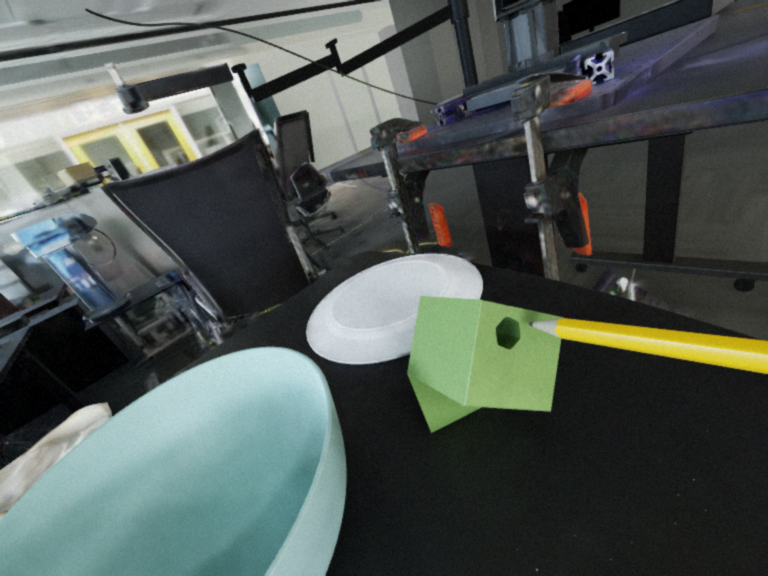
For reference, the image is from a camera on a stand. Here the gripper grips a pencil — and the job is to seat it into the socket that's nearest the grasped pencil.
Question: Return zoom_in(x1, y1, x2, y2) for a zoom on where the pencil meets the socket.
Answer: zoom_in(440, 250, 590, 400)
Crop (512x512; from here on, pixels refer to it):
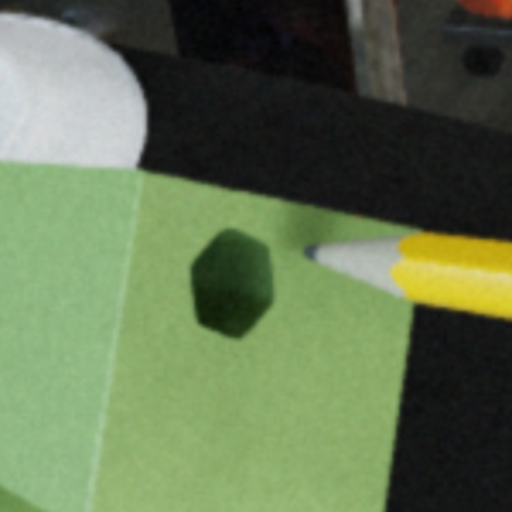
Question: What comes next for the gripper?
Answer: Swing the pencil's rear end 5° toward the viewer, pivoting on its leading end. Move the pencil 5.3 mm toward the bottom of the picture and 6.4 mm toward the viewer. Then guide it straight in.
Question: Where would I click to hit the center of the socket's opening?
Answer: [233, 283]
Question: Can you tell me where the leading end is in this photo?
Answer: [306, 251]
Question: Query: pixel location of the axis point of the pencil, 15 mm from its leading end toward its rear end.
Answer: [421, 267]
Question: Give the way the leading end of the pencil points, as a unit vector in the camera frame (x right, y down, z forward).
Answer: [-0.44, -0.02, 0.90]
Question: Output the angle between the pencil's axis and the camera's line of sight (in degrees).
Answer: 51
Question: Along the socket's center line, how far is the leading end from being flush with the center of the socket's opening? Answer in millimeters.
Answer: 4.3 mm
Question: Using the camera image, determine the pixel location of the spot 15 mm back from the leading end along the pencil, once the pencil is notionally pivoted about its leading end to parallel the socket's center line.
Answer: [414, 266]
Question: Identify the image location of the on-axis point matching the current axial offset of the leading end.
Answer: [259, 288]
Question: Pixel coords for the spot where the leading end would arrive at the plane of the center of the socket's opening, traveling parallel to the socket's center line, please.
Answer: [279, 247]
